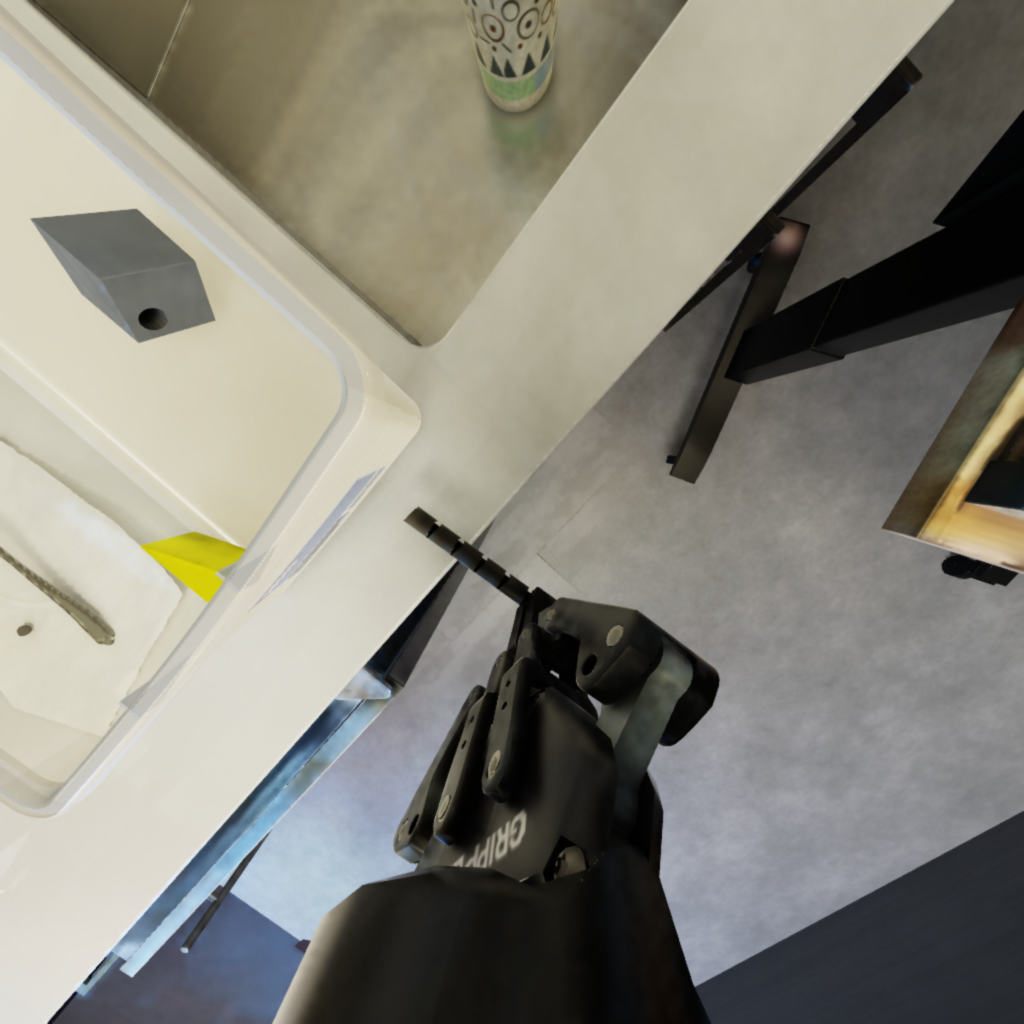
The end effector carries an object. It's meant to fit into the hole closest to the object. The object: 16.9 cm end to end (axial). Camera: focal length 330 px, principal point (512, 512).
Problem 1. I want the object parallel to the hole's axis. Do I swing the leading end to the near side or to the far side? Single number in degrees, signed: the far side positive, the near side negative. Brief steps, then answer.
If it were straight, the object would be seen about 82° from end-on
It's seen about 81° from end-on
Its rear end leans 82 - 81 = 1° to the near side, so its leading end points to the far side
Answer: -1

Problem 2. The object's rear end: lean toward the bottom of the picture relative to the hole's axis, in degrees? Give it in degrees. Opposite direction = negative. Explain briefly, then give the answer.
Leading end at (409, 512)
50 mm back along its center line: (485, 567)
If it were straight, that would be at (480, 574)
The difference has a component of 8.4 px toward the top of the picture
At about 1.88 px/mm, that's 8.4 / 1.88 = 4.5 mm
Its rear end leans asin(4.5 / 50) = 5° that way, so its leading end points toward the bottom of the picture
Answer: -5

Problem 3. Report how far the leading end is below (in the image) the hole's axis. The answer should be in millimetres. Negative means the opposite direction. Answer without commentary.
-10.9

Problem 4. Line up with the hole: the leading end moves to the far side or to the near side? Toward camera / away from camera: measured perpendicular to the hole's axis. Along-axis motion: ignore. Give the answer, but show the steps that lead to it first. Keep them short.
Leading end at (409, 512), hole at (153, 319)
Gap along the axis ≈ 148.0 mm
Pushed straight in, it lands at (180, 312)
Its miss has a component of 9.7 px to the far side
Scale that way ≈ 2.19 px/mm
Offset = 9.7 / 2.19 = 4.4 mm
Answer: Near side
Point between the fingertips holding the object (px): (542, 606)
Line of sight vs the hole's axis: 45°
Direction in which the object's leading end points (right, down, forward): [-0.80, -0.60, -0.07]
